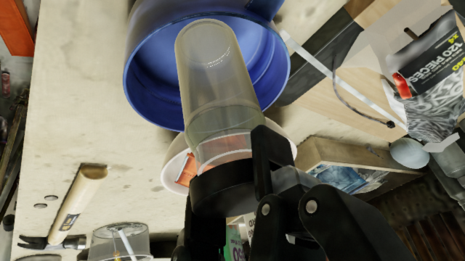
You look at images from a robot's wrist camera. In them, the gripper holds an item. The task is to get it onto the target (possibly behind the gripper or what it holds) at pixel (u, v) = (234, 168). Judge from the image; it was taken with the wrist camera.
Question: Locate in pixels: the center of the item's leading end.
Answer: [237, 180]
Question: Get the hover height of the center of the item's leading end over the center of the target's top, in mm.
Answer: 8
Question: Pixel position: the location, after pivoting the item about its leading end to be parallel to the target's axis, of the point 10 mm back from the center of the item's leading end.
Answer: [242, 199]
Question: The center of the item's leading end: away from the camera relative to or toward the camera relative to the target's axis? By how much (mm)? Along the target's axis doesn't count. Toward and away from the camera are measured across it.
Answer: 2 mm toward
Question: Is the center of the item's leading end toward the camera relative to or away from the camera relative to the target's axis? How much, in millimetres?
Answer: 2 mm toward
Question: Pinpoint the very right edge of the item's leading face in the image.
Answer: [284, 169]
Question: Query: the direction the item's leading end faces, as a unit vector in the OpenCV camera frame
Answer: [-0.21, -0.82, 0.52]
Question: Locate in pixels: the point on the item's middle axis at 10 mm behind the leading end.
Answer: [242, 199]
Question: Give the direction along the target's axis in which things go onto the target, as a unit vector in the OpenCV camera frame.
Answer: [-0.21, -0.82, 0.54]
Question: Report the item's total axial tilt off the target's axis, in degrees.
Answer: 1
